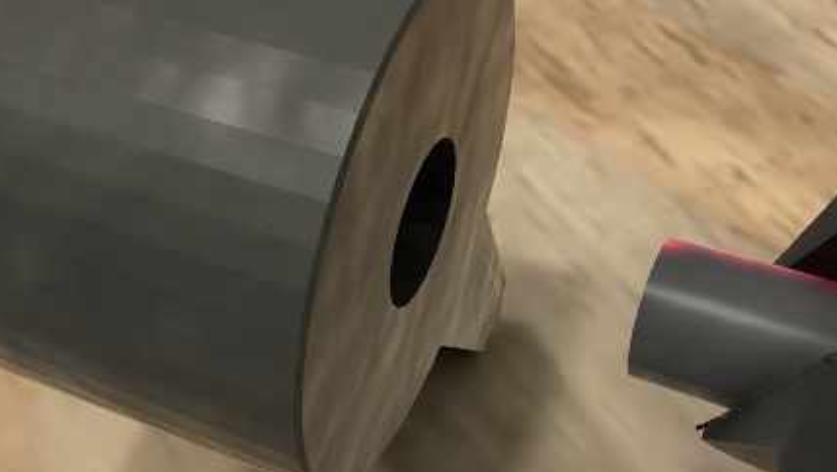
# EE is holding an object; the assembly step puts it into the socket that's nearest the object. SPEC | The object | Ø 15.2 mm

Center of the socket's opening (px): [424, 223]
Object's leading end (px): [651, 306]
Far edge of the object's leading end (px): [662, 309]
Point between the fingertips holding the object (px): [730, 375]
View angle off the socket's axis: 75.6°
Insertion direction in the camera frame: [-0.91, -0.27, 0.33]
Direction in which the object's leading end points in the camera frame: [-0.87, -0.25, 0.42]
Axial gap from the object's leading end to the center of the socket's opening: 27 mm
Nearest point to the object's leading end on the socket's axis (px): [657, 292]
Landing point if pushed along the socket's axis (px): [413, 234]
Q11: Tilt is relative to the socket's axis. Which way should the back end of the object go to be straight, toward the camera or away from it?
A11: Away from the camera, by 6.0°.
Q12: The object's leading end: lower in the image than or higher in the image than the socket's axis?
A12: Lower
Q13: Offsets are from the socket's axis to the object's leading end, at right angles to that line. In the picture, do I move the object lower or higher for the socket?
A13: Move it higher in the picture.
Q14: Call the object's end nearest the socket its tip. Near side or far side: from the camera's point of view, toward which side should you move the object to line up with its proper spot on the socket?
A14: Far side
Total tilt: 6.0°
